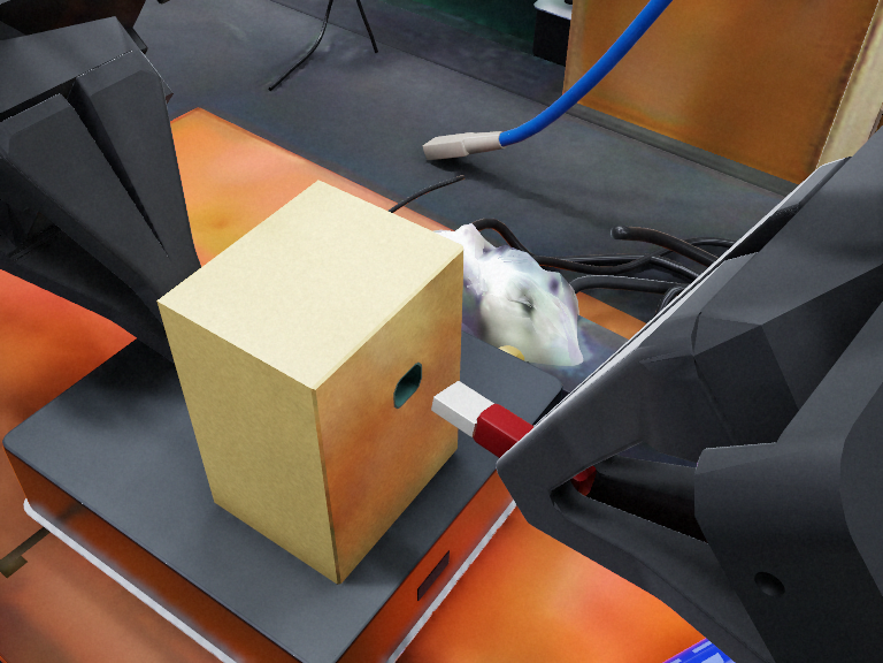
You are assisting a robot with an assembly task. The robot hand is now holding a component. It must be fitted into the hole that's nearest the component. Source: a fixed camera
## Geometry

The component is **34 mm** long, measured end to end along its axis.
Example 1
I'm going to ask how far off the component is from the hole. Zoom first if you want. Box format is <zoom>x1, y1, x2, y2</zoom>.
<zoom>360, 300, 550, 490</zoom>
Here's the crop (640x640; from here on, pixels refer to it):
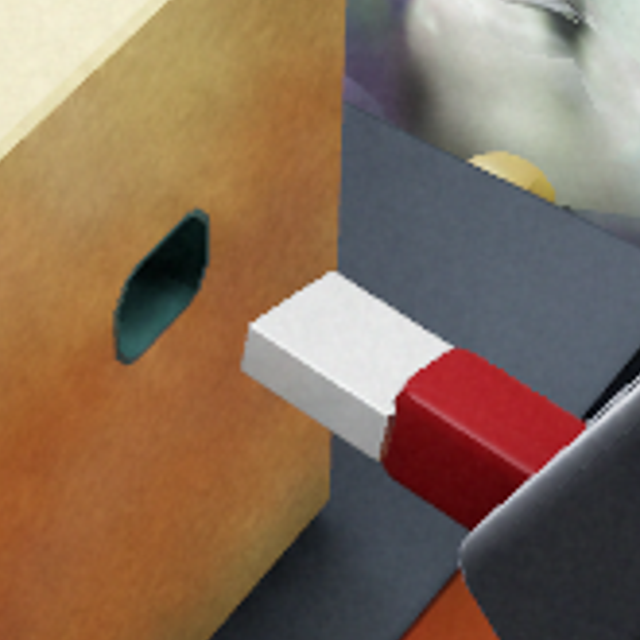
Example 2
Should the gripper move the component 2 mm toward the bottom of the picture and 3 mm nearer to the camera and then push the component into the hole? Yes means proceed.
No. That move goes the wrong way. Swing the component's tail end 4.7 degrees toward the top of the picture and 2.8 degrees further from the camera, pivoting on its leading end. Shift the component 2 mm toward the bottom of the picture and 3 mm further from the camera. Then push it straight in.
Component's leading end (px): [285, 318]
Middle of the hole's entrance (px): [162, 287]
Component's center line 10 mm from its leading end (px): [418, 406]
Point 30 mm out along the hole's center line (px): [586, 514]
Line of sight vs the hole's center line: 66.3 degrees
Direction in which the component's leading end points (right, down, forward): [-0.76, -0.47, 0.45]
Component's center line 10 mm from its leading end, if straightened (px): [428, 394]
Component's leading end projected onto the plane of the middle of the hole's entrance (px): [156, 250]
